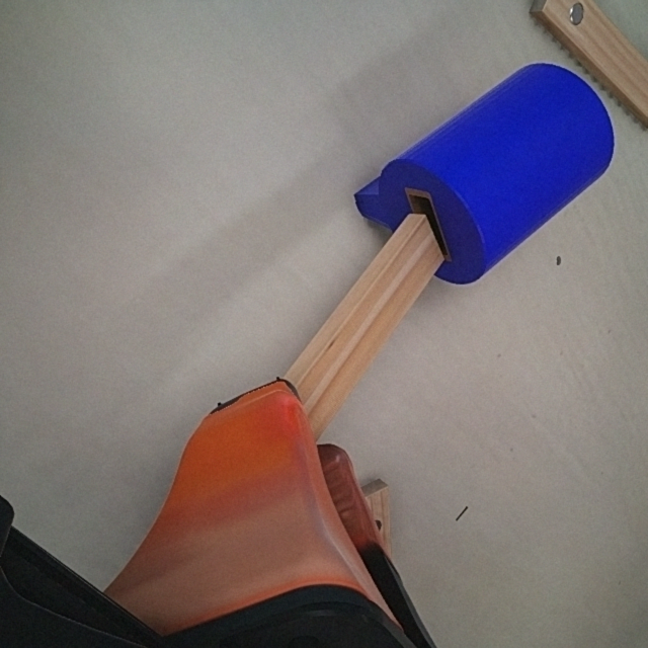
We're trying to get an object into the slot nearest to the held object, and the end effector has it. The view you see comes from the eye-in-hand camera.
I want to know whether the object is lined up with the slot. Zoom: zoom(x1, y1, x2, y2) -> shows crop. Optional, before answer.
zoom(180, 80, 470, 370)
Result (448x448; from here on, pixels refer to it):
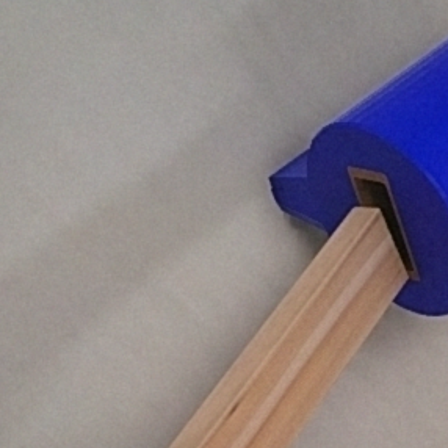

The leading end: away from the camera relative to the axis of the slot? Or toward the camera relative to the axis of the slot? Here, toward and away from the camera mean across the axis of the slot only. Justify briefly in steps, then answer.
Leading end at (382, 242), slot at (384, 224)
Gap along the axis ≈ 1.6 mm
Pushed straight in, it lands at (388, 237)
Its miss has a component of 4.3 px away from the camera
Scale that way ≈ 2.72 px/mm
Offset = 4.3 / 2.72 = 1.6 mm
Answer: Away

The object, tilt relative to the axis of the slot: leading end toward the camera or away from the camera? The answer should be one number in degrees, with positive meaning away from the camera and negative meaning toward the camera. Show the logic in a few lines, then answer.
If it were straight, the object would be seen about 61° from end-on
It's seen about 53° from end-on
Its back end leans 61 - 53 = 8° toward the camera, so its leading end points away from the camera
Answer: 8

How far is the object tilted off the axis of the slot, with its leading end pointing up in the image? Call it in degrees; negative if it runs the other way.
13

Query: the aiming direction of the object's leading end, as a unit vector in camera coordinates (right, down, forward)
[0.55, -0.72, 0.43]

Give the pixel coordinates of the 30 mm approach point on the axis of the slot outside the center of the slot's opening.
(266, 316)

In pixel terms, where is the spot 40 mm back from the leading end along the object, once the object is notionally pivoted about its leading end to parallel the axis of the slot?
(223, 366)

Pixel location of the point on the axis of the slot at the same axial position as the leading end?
(377, 229)
